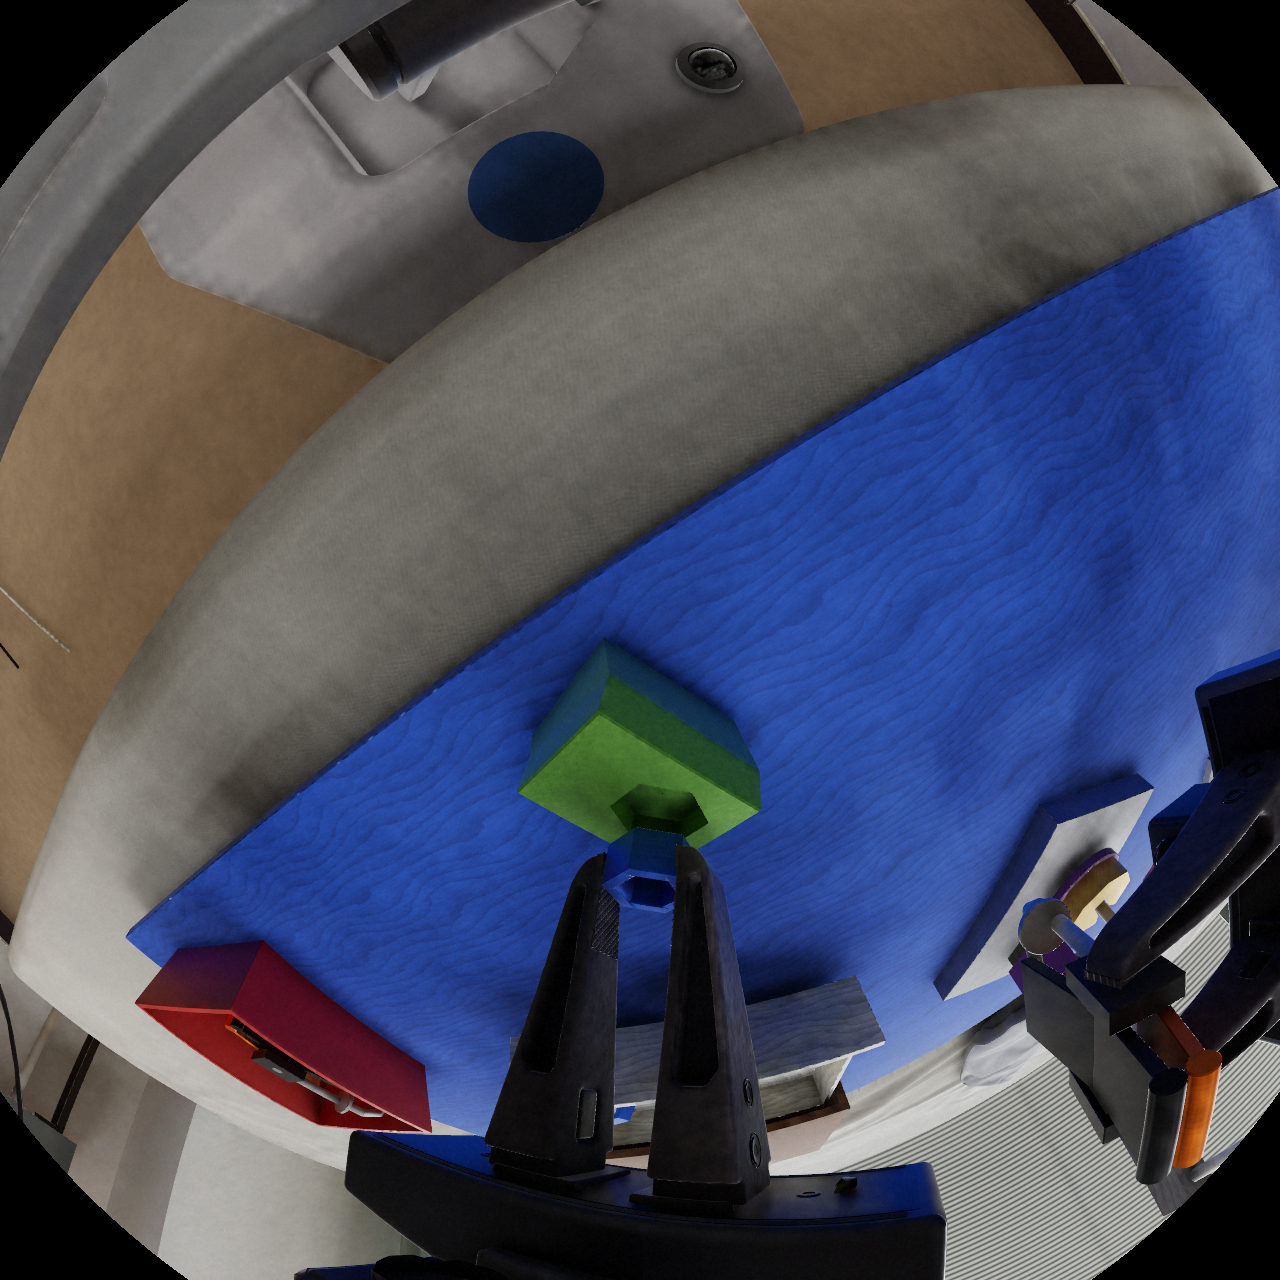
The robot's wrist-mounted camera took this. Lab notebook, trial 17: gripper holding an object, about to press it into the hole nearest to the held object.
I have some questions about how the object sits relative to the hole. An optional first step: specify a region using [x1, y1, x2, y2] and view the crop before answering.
[610, 760, 770, 920]
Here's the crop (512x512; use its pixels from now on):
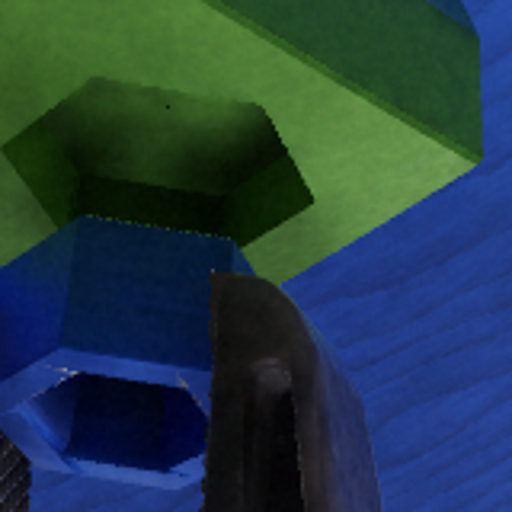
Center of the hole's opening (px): x=158, y=176
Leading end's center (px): x=140, y=294
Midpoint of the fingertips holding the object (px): x=120, y=329
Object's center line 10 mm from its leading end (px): x=125, y=402
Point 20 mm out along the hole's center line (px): x=126, y=393
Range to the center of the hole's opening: 13.8 cm

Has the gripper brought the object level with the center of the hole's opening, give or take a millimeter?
No
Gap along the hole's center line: 7.1 mm
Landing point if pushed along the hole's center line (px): x=150, y=223

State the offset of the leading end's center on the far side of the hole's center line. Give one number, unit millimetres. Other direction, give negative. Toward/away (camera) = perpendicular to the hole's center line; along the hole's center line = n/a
6.5

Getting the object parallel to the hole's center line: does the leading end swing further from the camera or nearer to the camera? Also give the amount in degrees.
0.0 deg
